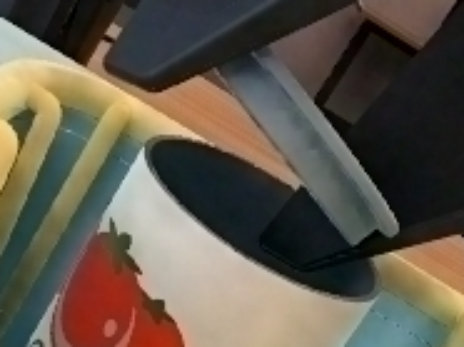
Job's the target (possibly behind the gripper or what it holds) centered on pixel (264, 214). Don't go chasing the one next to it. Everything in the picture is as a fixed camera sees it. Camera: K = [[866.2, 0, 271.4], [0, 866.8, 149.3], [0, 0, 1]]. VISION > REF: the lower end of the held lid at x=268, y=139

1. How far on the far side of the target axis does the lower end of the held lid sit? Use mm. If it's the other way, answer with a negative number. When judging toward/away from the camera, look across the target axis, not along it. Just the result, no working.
-4.2
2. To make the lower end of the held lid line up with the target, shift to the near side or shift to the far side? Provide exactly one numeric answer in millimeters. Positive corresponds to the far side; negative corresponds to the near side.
4.2
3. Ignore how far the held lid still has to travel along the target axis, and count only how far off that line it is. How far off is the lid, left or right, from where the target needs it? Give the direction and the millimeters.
5.7 mm left
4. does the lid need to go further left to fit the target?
no
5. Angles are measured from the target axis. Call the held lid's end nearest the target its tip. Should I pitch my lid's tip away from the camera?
Yes.
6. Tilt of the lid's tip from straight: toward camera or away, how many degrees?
Toward, 14°
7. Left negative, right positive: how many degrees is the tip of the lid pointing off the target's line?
-20°
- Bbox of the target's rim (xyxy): [149, 140, 373, 298]
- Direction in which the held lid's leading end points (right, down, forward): [-0.79, 0.61, 0.00]
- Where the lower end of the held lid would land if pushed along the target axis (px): x=229, y=201
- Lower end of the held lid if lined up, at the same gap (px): x=303, y=154
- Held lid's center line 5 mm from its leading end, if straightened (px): x=285, y=112
